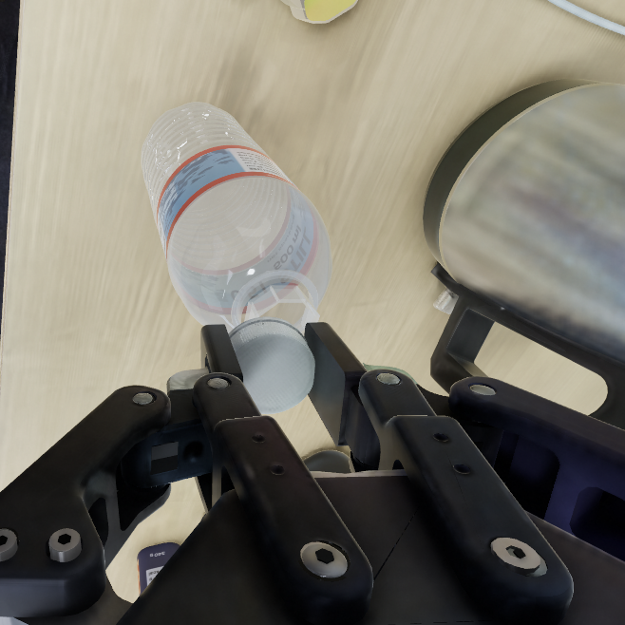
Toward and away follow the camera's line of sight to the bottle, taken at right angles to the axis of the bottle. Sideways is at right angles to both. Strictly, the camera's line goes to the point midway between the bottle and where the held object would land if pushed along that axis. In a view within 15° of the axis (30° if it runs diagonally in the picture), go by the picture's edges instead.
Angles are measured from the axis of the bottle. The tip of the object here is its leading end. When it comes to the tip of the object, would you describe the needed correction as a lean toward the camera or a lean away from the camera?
Toward

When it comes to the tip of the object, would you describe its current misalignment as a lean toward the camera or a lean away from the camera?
Away

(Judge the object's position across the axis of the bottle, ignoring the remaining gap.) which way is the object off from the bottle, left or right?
left

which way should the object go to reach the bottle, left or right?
right
